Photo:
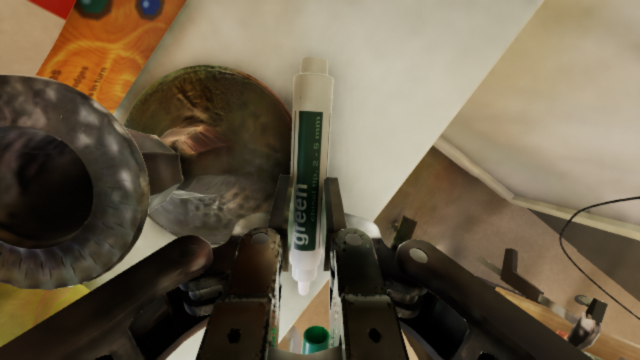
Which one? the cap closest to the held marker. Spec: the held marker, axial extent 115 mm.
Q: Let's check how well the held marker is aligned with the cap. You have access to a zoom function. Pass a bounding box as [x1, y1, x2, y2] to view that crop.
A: [190, 160, 390, 360]
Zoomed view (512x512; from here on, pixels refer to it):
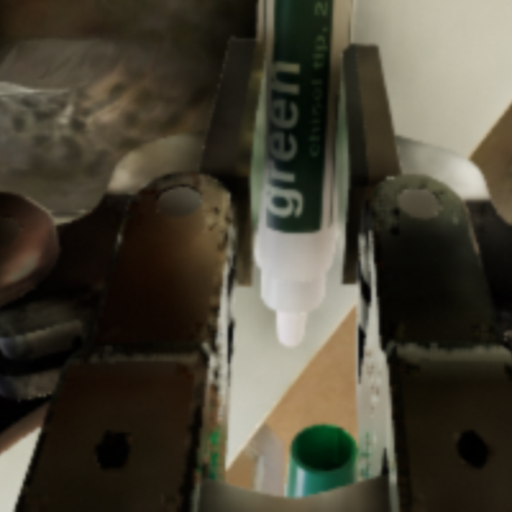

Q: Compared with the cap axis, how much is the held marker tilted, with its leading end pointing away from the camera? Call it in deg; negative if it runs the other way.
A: +5.8

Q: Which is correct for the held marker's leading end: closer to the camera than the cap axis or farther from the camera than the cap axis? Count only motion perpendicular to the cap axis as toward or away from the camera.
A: closer

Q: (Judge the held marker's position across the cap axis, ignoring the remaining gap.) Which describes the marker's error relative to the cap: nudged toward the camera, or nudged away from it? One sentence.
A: It's nudged toward the camera.

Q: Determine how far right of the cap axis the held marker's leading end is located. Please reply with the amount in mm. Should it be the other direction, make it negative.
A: -8.2

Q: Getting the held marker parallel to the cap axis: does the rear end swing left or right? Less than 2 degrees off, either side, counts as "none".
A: none

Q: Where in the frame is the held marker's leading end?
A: [290, 346]

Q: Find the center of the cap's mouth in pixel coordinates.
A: [324, 447]

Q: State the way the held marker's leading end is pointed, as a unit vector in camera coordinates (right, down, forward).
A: [-0.06, 0.97, 0.24]

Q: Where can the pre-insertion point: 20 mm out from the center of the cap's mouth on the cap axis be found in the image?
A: [327, 365]

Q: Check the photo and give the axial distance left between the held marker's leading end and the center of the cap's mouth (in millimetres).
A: 28.0 mm

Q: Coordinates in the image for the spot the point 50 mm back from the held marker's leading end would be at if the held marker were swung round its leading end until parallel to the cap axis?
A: [298, 110]

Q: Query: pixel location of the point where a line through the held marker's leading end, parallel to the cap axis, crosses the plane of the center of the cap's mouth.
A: [286, 466]
